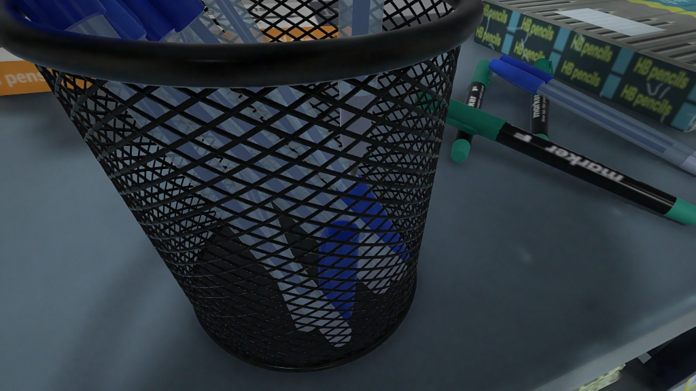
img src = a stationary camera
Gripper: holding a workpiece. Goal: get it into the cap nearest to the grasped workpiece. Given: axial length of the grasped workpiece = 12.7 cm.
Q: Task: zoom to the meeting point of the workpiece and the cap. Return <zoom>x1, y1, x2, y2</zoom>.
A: <zoom>210, 80, 430, 300</zoom>
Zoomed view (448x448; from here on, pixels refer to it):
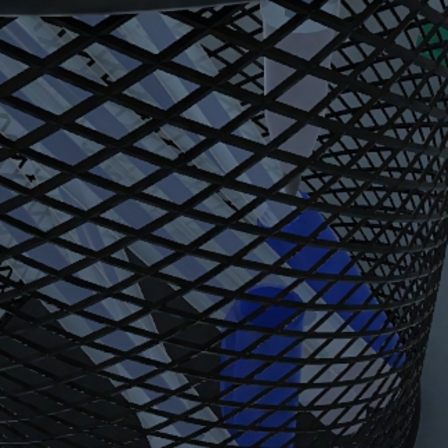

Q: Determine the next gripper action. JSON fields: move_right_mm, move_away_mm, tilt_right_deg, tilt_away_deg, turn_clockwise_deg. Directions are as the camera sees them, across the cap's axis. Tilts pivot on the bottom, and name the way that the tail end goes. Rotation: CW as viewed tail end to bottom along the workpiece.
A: {"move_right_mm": -2.2, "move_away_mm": -2.3, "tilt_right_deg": 0, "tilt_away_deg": 6, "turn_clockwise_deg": 0}

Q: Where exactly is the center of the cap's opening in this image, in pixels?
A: (268, 306)

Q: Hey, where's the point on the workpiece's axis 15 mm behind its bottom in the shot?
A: (295, 99)

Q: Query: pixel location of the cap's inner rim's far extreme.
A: (269, 286)

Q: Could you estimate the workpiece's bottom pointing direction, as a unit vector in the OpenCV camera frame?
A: [-0.03, 0.70, 0.71]

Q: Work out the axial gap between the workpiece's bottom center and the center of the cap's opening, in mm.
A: 15

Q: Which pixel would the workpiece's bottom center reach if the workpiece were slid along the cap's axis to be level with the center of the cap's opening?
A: (286, 295)

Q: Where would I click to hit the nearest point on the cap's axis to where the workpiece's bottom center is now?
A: (271, 215)
